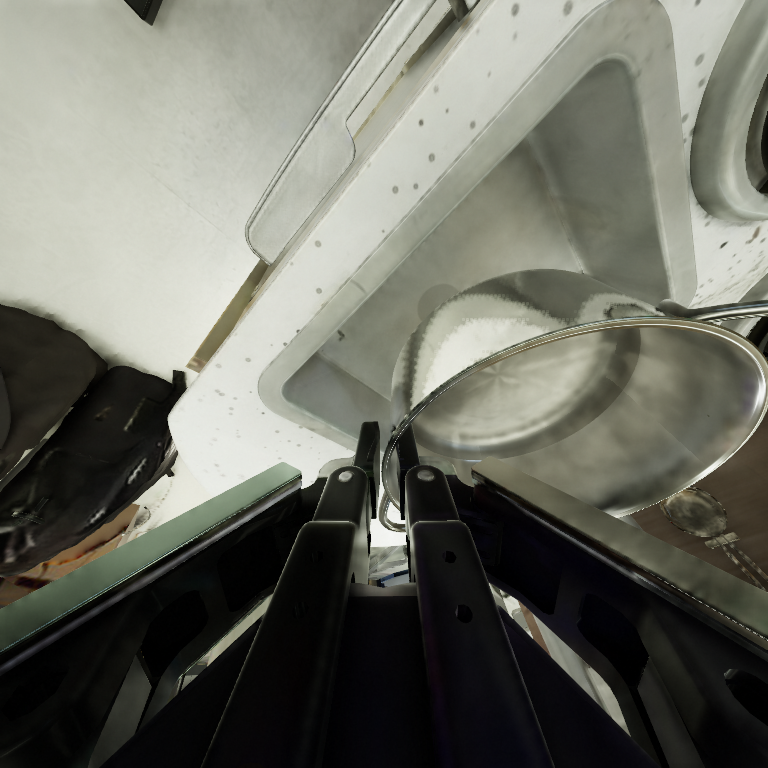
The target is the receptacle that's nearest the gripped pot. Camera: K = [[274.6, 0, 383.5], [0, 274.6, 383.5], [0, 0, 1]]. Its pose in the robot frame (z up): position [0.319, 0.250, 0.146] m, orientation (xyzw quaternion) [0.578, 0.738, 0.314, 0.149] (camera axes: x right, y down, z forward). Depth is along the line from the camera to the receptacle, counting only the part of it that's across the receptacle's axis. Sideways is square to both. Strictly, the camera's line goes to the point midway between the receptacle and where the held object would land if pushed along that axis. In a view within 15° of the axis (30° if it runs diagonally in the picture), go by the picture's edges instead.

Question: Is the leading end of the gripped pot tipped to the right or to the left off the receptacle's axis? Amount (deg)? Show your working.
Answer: Leading end at (497, 373)
50 mm back along its center line: (535, 447)
If it were straight, that would be at (551, 446)
The difference has a component of 13.7 px to the left
At about 2.56 px/mm, that's 13.7 / 2.56 = 5.4 mm
Its rear end leans asin(5.4 / 50) = 6° that way, so its leading end points to the right
Final answer: 6° right
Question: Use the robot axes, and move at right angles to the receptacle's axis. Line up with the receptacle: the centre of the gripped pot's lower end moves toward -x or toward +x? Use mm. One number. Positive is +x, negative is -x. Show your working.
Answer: Move to the right ≈ -3.3 mm, along [-0.83, 0.55, 0.00]
Move further from the camera ≈ 8.3 mm, along [0.55, 0.83, 0.00]
x: -3.3 × -0.83 + 8.3 × 0.55 = 7.3 mm
Final answer: +7.3
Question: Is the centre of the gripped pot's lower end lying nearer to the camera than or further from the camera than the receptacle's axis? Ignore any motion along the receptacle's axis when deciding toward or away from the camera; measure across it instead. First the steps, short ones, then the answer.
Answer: Leading end at (497, 373), receptacle at (475, 353)
Gap along the axis ≈ 33.2 mm
Pushed straight in, it lands at (473, 342)
Its miss has a component of 9.5 px nearer to the camera
Scale that way ≈ 1.14 px/mm
Offset = 9.5 / 1.14 = 8.3 mm
Final answer: Nearer
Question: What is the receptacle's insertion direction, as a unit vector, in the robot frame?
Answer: [0.00, 0.00, -1.00]
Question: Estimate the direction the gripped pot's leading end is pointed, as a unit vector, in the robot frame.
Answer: [-0.04, 0.13, -0.99]
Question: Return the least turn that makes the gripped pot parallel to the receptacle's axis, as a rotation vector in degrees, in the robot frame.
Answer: [-7, -3, 0]
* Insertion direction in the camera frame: [-0.14, -0.64, 0.76]
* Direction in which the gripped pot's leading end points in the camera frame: [-0.01, -0.65, 0.76]
